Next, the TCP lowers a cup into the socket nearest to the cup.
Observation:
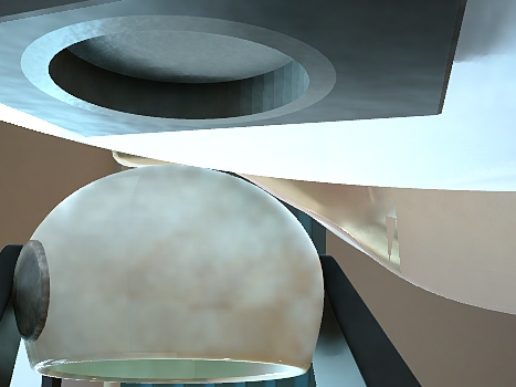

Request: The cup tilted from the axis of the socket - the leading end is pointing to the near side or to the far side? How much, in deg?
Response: 18° to the far side
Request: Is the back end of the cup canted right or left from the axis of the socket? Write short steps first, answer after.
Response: Leading end at (172, 199)
30 mm back along its center line: (171, 324)
If it were straight, that would be at (166, 325)
The difference has a component of 4.2 px right
At about 4.38 px/mm, that's 4.2 / 4.38 = 1.0 mm
Its back end leans asin(1.0 / 30) = 2° that way, so its leading end points left
Answer: right
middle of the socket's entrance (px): (178, 85)
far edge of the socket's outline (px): (177, 119)
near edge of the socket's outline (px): (181, 30)
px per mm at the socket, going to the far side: 1.3
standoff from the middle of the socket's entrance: 28.4 mm
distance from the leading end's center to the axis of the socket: 0.3 mm
